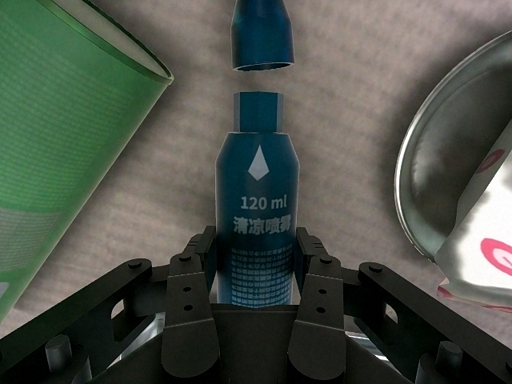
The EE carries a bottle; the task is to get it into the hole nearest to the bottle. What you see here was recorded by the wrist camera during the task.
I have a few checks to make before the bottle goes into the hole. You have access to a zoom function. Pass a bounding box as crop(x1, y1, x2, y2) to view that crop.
crop(120, 40, 380, 300)
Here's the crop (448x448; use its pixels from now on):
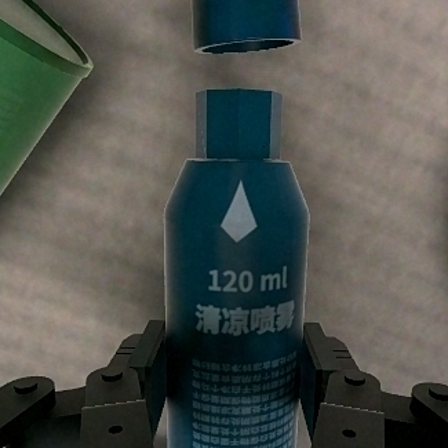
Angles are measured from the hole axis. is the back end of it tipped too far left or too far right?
left
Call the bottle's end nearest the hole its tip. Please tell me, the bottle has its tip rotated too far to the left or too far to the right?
Too far to the right.
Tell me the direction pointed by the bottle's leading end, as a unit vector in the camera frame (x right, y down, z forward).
[0.02, -0.97, -0.24]
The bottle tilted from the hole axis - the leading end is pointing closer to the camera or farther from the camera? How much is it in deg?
farther, 5°
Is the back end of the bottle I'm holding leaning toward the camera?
Yes.
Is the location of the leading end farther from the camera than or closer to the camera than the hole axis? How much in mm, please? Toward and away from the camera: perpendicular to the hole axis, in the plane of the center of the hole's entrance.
Unclear from this view: probably between 7.0 mm closer and 8.0 mm farther. A closer look or another angle would help.
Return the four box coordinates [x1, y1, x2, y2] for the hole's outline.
[202, 39, 293, 53]
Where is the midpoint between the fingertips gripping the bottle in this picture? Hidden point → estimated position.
[233, 354]
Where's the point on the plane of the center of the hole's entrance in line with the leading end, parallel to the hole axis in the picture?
[235, 47]
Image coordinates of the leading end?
[239, 93]
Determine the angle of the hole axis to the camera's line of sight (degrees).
84°
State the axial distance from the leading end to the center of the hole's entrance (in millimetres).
11.7 mm
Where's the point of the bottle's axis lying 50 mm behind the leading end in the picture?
[235, 270]
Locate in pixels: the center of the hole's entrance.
[247, 46]
